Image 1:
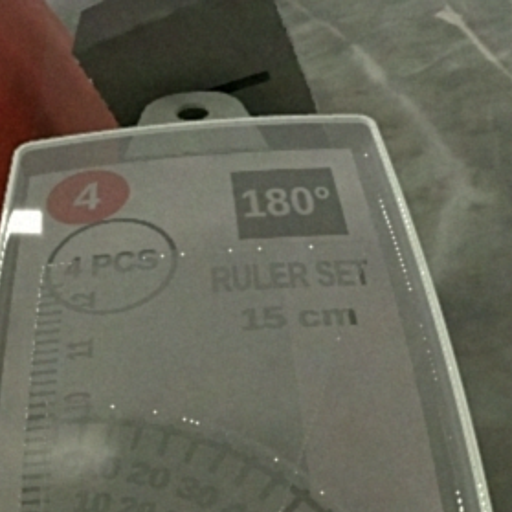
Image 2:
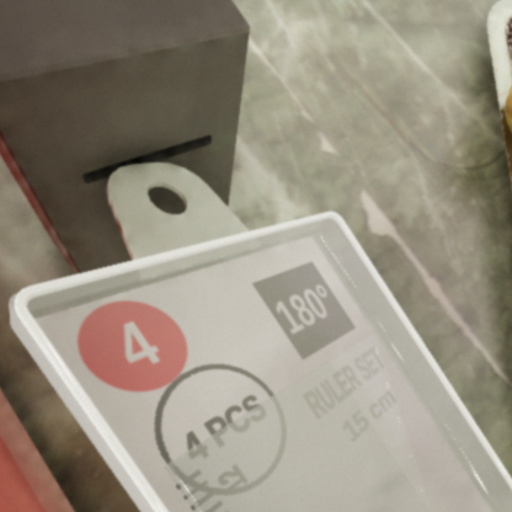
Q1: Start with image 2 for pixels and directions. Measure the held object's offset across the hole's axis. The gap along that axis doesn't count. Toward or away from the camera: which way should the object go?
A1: Away from the camera
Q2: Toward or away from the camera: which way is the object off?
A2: Toward the camera
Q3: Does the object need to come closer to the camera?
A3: No.
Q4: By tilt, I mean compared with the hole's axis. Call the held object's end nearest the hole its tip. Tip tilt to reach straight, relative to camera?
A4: 2° away from the camera.
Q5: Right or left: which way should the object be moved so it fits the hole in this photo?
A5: right
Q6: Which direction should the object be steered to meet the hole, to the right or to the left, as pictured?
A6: It should be steered to the right.
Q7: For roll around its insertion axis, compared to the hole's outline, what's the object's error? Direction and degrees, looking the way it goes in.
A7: Clockwise 18°
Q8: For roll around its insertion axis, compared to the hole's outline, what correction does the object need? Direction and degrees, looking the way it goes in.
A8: Counterclockwise 18°
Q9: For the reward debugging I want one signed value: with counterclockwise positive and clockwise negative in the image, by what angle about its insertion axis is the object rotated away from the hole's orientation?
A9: -18°
